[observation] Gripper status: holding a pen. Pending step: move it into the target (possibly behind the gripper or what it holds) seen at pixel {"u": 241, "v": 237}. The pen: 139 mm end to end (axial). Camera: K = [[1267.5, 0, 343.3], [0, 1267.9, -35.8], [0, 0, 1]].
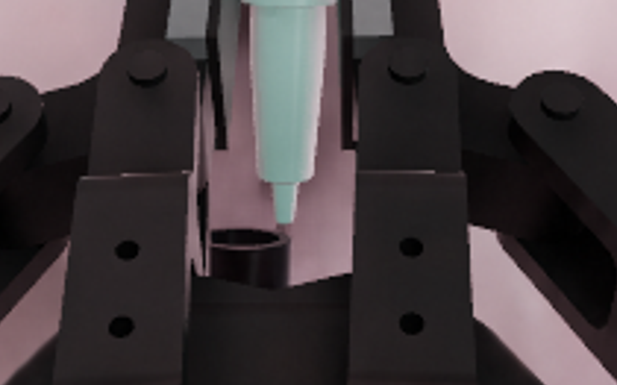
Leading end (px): [284, 223]
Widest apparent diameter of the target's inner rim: 76 px
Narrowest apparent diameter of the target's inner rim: 17 px
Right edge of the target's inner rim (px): [279, 238]
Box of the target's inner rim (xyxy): [203, 229, 279, 246]
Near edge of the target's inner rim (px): [240, 246]
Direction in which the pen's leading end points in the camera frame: [-0.02, 0.99, 0.11]
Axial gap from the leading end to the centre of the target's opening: 0.0015 m
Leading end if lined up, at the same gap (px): [242, 228]
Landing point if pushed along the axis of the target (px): [284, 231]
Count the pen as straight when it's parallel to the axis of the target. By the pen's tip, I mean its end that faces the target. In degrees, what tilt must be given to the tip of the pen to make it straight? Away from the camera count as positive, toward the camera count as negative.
-6°
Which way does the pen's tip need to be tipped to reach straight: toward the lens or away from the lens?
Toward the lens, by 6°.
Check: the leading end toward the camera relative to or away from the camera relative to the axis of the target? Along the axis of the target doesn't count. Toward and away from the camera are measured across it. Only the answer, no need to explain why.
Away
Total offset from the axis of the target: 0.0083 m
